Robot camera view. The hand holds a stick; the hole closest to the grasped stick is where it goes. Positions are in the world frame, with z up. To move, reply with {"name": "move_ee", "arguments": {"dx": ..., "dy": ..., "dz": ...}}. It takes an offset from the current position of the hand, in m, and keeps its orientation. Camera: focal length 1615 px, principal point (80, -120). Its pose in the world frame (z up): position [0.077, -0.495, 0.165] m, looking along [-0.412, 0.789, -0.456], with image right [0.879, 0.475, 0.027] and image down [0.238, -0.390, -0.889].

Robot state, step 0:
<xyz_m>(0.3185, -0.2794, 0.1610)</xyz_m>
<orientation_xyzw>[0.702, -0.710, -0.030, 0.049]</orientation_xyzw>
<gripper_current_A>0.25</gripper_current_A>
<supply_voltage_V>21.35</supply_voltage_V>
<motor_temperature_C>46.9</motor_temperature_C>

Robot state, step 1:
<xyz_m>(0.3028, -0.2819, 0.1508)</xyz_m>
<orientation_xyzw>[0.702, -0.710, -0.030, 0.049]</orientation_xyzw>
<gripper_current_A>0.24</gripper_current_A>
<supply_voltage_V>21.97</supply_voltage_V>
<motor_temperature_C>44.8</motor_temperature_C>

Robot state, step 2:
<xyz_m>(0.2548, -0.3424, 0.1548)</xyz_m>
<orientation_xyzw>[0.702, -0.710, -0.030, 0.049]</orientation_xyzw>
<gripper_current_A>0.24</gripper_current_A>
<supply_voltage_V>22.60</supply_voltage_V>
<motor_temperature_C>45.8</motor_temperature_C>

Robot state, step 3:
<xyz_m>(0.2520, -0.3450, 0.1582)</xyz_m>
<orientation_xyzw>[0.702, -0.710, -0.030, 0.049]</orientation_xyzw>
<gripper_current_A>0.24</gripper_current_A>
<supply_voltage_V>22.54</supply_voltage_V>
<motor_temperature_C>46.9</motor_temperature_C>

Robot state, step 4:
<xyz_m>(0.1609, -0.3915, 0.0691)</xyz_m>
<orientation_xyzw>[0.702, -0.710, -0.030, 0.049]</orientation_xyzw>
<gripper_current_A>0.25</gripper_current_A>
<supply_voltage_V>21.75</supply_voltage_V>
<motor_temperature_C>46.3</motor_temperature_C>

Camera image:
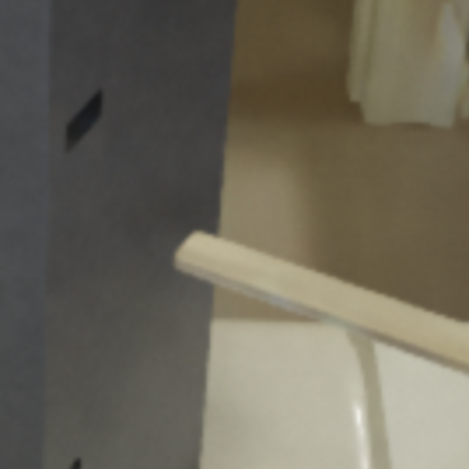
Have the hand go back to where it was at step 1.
{"name": "move_ee", "arguments": {"dx": 0.1419, "dy": 0.1096, "dz": 0.0817}}
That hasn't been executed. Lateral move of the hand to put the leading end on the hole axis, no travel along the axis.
{"name": "move_ee", "arguments": {"dx": 0.0000, "dy": 0.0010, "dz": 0.0090}}
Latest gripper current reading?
0.25 A
